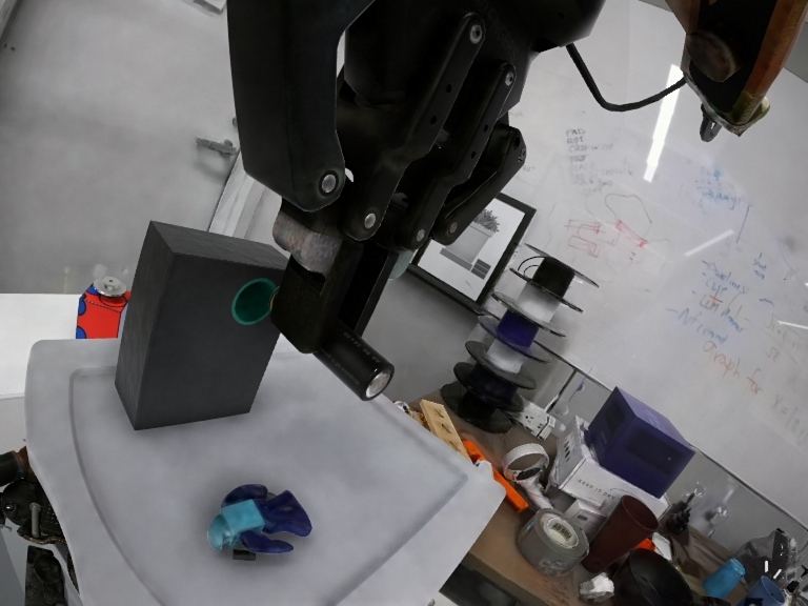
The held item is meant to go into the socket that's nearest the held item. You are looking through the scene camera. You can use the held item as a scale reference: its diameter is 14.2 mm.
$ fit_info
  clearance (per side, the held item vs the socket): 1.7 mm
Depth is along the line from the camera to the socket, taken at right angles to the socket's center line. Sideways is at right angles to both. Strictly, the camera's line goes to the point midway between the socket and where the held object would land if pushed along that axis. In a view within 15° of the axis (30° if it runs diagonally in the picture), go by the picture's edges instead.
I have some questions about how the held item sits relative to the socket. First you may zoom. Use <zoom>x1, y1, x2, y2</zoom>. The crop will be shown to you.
<zoom>150, 180, 380, 410</zoom>
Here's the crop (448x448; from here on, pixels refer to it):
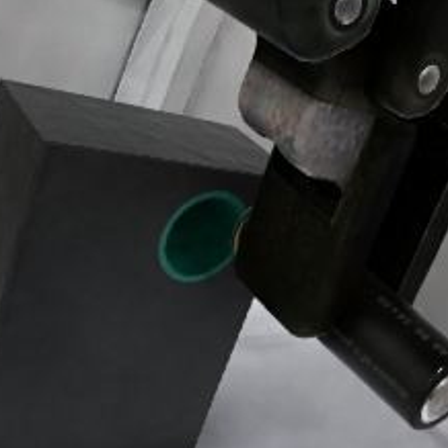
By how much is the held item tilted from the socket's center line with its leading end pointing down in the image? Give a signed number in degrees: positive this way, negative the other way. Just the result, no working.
-1
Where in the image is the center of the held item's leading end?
(257, 226)
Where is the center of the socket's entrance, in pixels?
(204, 237)
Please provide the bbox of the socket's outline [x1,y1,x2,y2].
[165, 197, 241, 276]
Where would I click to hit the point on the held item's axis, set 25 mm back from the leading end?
(340, 302)
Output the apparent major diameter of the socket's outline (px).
90
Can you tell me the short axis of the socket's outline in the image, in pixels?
63
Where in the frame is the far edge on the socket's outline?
(227, 257)
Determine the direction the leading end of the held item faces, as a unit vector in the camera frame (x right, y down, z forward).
[-0.72, -0.52, 0.46]
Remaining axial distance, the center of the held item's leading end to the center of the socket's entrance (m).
0.0092 m
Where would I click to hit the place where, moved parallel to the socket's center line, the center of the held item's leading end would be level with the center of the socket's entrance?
(232, 202)
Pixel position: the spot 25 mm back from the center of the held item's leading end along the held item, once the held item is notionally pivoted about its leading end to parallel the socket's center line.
(341, 300)
